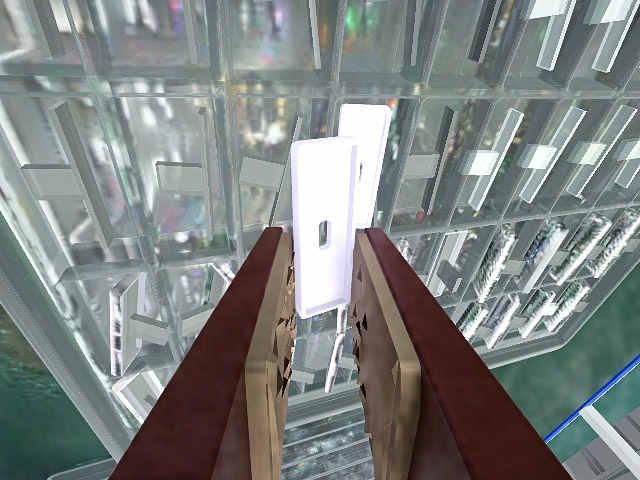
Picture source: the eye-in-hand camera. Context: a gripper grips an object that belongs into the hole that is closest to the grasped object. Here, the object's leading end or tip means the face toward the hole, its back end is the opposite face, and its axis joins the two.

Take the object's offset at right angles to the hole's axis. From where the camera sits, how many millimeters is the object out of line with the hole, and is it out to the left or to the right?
3 mm, to the right
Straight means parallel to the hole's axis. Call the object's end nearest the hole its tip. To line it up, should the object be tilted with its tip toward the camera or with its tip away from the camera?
Tilt it 4° with its tip toward the camera.
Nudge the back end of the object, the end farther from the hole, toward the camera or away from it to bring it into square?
Away from it
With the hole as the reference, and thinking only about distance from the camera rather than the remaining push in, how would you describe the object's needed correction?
Further from the camera
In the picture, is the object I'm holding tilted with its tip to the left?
Yes
